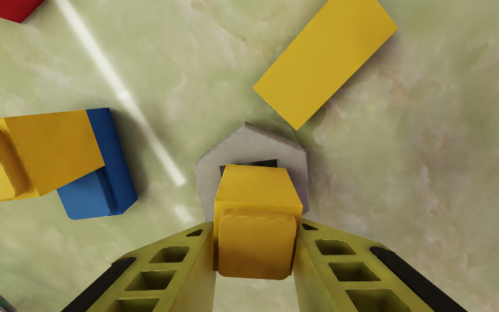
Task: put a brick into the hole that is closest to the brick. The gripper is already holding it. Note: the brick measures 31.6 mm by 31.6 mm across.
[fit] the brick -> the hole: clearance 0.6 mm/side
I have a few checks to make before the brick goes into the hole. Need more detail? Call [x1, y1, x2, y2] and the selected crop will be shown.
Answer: [170, 120, 330, 280]
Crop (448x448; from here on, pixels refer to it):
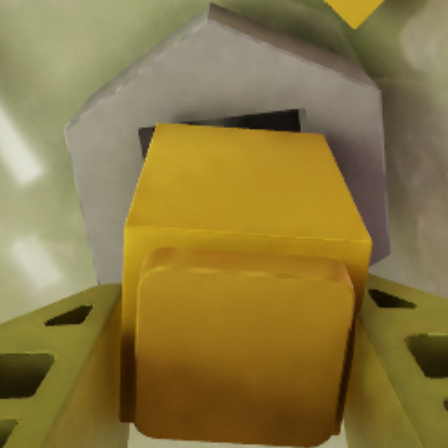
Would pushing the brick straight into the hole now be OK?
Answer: No. Roll the brick 11.8° counterclockwise, as seen from its rear end. Then guide it straight in.
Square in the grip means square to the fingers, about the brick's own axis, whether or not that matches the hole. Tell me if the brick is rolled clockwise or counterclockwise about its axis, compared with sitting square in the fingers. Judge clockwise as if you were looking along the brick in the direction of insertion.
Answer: clockwise
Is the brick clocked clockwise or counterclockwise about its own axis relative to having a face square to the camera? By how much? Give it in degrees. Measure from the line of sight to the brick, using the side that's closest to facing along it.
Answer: clockwise, 6.6°
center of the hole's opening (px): (231, 194)
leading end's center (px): (233, 203)
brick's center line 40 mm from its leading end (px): (239, 346)
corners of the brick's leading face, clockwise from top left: (156, 122), (324, 133), (304, 277), (150, 267)
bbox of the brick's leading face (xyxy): [150, 122, 324, 277]
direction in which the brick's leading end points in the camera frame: [0.00, -0.30, 0.95]
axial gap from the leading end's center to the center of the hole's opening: 3.2 mm
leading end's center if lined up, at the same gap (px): (231, 202)
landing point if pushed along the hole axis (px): (233, 196)
